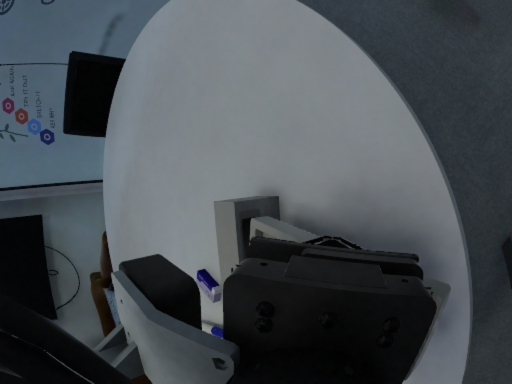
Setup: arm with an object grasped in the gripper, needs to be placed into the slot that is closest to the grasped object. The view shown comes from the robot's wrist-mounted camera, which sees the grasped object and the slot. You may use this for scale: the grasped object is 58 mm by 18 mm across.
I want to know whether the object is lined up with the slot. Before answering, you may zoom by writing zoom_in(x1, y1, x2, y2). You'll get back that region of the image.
zoom_in(130, 74, 440, 384)
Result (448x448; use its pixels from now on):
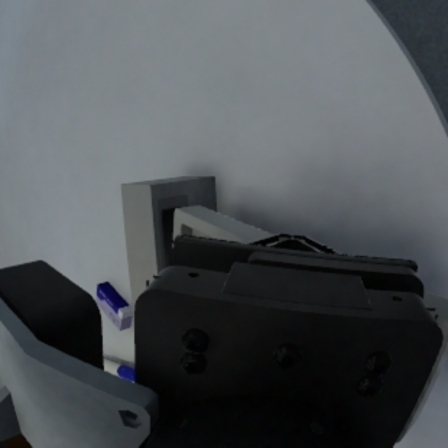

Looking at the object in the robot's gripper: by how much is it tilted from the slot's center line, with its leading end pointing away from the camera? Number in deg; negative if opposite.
3

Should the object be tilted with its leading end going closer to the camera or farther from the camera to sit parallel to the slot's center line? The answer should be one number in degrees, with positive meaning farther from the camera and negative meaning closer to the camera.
-3

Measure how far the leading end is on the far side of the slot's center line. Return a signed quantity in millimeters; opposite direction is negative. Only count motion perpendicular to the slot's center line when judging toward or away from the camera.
-3

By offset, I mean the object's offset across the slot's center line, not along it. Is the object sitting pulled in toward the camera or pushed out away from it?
Pulled in toward the camera, 3 mm.

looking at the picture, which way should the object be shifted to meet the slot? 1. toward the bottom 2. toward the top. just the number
1

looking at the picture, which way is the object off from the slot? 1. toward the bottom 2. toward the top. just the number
2

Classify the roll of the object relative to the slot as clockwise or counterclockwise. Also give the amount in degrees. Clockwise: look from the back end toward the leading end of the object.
clockwise, 1 degree

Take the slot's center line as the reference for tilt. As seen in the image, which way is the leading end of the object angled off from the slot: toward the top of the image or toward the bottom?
top

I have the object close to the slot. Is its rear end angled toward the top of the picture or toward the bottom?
Bottom

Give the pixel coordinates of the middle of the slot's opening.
(177, 253)

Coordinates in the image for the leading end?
(183, 250)

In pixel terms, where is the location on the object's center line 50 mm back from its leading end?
(237, 281)

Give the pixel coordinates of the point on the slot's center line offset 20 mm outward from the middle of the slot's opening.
(198, 258)

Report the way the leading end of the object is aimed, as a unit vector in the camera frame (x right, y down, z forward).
[-0.56, -0.17, 0.81]

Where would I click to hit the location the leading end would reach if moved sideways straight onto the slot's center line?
(186, 255)

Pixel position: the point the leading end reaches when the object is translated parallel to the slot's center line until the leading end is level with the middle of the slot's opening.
(174, 248)

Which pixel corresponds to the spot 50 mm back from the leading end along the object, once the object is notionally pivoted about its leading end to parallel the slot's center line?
(246, 263)
